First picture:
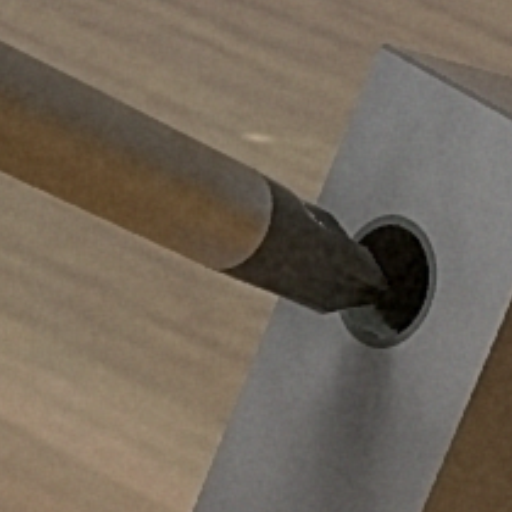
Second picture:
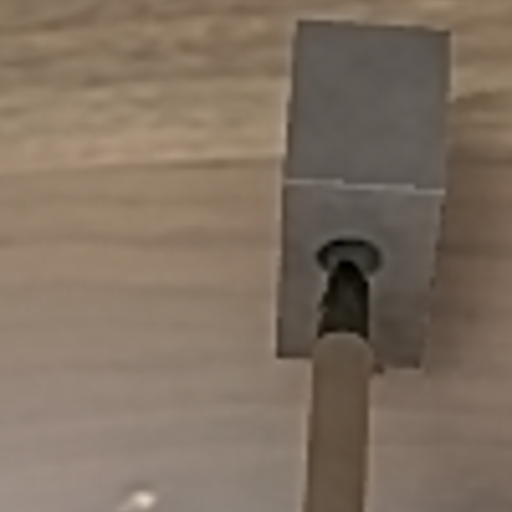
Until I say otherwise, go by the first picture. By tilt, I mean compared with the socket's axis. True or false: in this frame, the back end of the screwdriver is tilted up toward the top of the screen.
True
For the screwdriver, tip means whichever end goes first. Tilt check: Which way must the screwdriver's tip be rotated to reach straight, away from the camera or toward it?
The tip must be rotated 3° toward the camera.
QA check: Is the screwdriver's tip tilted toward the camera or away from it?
The tip is tilted 3° away from the camera.
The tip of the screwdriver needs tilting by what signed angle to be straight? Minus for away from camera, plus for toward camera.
+3°
